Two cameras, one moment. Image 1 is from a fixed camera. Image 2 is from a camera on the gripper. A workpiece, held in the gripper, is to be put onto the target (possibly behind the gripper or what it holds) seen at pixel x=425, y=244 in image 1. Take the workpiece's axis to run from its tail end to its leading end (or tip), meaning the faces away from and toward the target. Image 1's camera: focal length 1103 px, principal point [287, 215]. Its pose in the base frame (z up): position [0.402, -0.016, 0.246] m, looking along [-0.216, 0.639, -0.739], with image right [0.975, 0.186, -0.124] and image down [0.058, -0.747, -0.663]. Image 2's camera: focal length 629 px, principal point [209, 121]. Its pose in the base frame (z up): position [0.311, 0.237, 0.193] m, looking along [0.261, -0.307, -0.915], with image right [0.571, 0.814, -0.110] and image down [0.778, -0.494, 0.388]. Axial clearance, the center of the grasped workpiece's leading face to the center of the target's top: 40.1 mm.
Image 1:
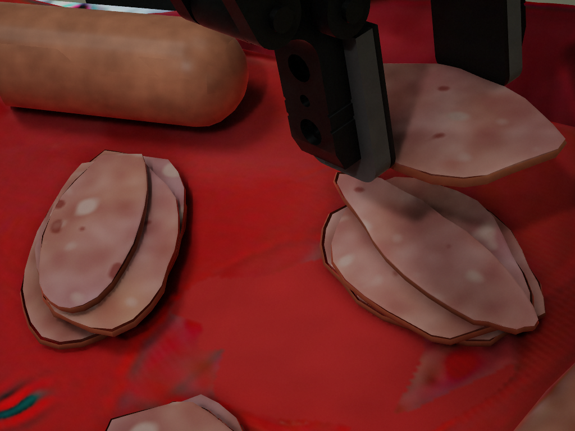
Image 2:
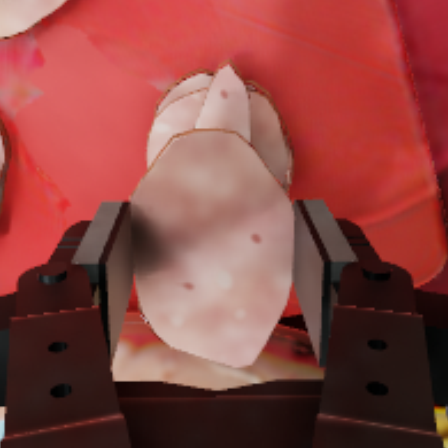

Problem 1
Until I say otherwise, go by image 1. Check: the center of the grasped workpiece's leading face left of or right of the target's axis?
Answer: Right

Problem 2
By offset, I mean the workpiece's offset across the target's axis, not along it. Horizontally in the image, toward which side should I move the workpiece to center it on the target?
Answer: The left.

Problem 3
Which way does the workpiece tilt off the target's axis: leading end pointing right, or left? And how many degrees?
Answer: Right, 1°

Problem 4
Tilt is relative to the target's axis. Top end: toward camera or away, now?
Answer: away

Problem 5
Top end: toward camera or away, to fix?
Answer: toward

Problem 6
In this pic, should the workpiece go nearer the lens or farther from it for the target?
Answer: Nearer
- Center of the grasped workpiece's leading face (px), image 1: [429, 124]
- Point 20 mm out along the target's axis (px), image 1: [422, 192]
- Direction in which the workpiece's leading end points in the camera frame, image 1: [0.13, 0.78, 0.61]
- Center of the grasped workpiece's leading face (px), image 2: [211, 250]
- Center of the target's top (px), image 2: [212, 176]
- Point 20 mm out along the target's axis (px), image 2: [204, 210]
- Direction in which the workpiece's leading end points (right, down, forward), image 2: [-0.01, -0.27, 0.96]
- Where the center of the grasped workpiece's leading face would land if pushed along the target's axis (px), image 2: [225, 175]
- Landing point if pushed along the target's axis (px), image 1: [433, 234]

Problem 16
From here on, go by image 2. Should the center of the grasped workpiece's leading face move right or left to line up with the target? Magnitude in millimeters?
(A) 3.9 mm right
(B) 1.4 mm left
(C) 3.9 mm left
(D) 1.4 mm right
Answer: C

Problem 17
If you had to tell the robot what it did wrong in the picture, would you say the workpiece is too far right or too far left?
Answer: I'd say it's too far right.

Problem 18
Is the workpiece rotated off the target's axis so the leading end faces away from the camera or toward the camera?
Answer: Away

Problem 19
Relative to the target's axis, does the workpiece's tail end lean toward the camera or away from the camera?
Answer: Toward
